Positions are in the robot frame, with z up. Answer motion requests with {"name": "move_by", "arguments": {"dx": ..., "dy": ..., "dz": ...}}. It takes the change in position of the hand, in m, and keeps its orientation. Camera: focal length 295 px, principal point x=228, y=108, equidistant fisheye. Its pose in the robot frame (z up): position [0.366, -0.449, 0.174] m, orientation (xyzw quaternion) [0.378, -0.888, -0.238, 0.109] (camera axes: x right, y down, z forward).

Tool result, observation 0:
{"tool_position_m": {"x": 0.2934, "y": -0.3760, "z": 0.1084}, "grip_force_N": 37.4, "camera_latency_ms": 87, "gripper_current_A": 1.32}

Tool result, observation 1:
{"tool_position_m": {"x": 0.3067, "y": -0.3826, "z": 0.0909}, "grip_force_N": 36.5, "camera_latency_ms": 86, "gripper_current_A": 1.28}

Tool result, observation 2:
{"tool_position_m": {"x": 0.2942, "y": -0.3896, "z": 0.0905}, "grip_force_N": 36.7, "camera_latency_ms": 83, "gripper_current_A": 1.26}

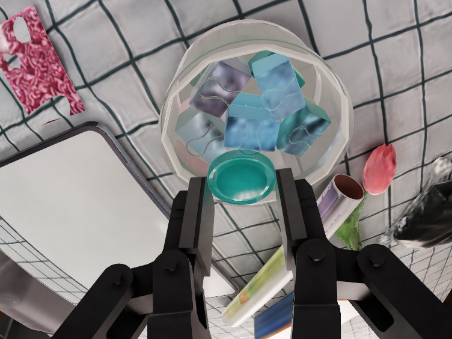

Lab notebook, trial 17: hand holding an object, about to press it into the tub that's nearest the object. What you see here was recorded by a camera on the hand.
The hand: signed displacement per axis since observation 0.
{"x": 0.0008, "y": -0.0136, "z": -0.0179}

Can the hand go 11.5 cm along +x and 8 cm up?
{"name": "move_by", "arguments": {"dx": 0.1150, "dy": 0.0000, "dz": 0.0800}}

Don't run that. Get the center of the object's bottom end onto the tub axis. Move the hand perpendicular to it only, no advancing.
{"name": "move_by", "arguments": {"dx": -0.0056, "dy": -0.0076, "dz": 0.0000}}
